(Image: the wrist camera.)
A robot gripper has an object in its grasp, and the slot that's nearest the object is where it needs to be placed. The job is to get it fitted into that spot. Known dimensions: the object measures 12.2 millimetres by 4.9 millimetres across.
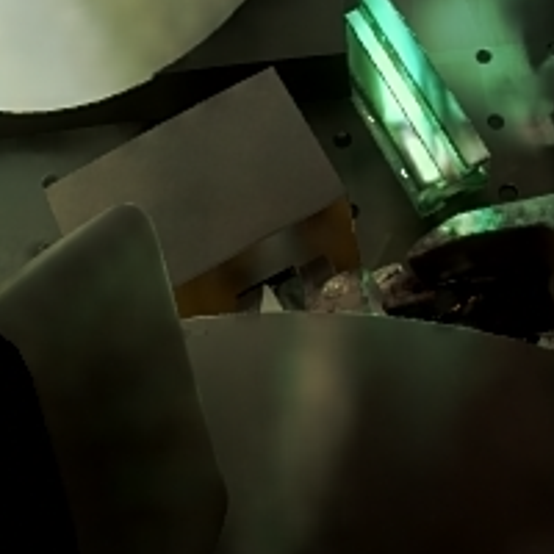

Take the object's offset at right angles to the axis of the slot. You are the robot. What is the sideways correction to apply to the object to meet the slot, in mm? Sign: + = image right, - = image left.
-5.1 mm
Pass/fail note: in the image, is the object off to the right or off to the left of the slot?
Off to the right
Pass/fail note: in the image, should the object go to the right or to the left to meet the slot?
To the left
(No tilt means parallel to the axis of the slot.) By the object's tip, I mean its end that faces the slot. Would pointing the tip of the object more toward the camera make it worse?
Yes
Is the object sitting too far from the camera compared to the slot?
No
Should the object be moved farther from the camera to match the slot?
Yes
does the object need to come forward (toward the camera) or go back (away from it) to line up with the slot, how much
back, 3.1 mm
